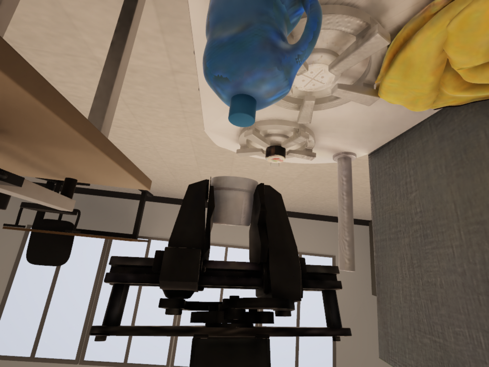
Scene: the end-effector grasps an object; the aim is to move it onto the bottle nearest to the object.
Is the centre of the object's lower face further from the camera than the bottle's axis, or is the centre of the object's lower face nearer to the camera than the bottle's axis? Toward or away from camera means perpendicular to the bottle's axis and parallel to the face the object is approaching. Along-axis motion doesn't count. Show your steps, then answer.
Leading end at (235,180), bottle at (241,120)
Gap along the axis ≈ 35.4 mm
Pushed straight on, it lands at (241,122)
Its miss has a component of 1.7 px further from the camera
Scale that way ≈ 0.89 px/mm
Offset = 1.7 / 0.89 = 1.9 mm
So: further
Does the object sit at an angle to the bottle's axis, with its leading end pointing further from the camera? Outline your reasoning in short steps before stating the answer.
If it were straight, the object would be seen about 74° from end-on
It's seen about 79° from end-on
Its back end leans 79 - 74 = 5° further from the camera, so its leading end points nearer to the camera
So: no
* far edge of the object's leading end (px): (234,184)
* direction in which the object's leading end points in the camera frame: [0.08, -0.98, 0.18]
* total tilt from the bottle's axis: 5 deg
